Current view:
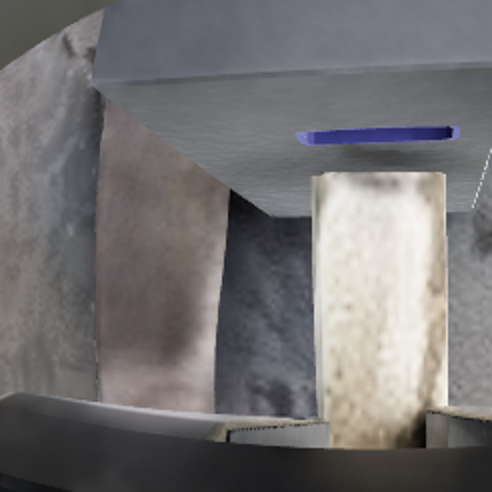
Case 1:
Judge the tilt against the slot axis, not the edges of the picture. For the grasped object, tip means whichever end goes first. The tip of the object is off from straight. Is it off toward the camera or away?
toward
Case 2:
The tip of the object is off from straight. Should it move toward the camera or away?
away
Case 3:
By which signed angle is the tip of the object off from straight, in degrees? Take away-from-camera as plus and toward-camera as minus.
-12.8°
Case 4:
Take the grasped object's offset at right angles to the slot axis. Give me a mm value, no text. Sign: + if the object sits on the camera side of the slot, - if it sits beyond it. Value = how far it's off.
-8.4
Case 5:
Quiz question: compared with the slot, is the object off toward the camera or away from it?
Away from it
